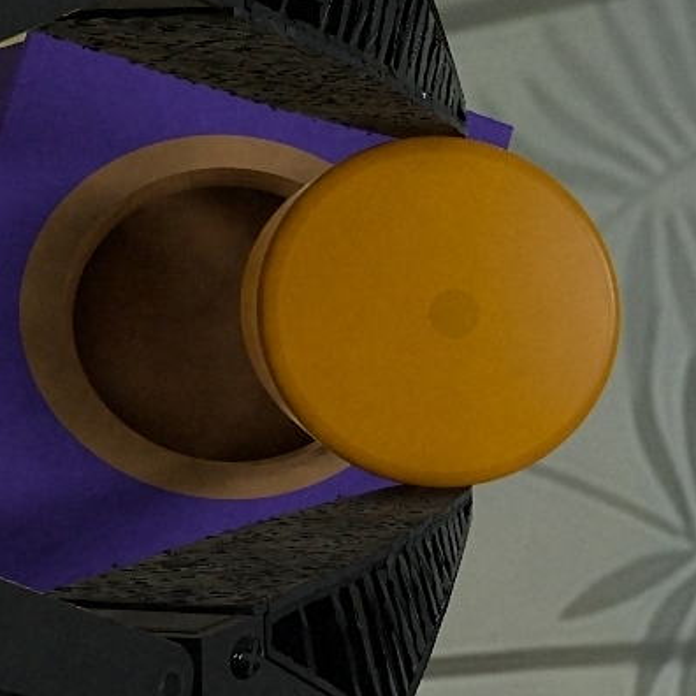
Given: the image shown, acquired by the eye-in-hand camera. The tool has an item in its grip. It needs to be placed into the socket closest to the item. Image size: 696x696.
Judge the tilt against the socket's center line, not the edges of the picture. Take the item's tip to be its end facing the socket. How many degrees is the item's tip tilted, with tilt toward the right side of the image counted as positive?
-2.4°
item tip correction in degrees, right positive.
2.4
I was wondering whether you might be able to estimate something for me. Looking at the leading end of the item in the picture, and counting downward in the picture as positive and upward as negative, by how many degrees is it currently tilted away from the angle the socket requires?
-4.3°
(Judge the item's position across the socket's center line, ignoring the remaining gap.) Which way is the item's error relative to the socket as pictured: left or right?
Right
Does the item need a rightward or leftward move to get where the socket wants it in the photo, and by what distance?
Leftward, 26 mm
